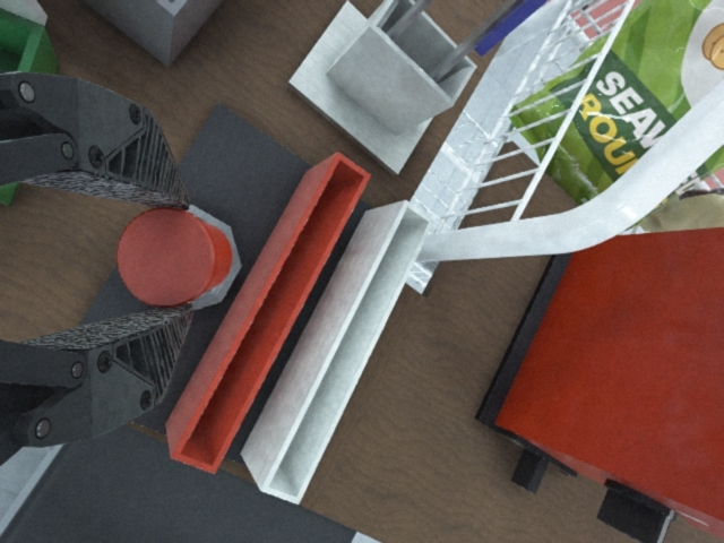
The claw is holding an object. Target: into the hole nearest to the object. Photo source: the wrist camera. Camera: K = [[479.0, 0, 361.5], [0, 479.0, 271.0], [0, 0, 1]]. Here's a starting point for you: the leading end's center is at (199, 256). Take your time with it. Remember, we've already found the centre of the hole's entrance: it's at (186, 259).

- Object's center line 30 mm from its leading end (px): (168, 257)
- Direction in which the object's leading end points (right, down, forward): [0.07, -0.04, 1.00]
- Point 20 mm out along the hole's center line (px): (189, 258)
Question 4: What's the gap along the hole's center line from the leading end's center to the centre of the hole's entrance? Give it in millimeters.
Can't tell exactly when looking along the axis: roughly 11 to 39 mm. A side view would help.
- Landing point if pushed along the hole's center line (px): (192, 258)
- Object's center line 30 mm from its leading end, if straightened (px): (206, 254)
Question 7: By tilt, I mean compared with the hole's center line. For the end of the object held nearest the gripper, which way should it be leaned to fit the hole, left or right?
right
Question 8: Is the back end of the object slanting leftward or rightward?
It slants leftward.
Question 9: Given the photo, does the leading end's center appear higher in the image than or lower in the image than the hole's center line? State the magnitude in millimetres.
Higher, 0.3 mm
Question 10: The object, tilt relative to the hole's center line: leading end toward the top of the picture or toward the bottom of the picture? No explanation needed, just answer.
Up
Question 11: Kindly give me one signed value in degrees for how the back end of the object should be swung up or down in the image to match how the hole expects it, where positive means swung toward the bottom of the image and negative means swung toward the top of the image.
-3°
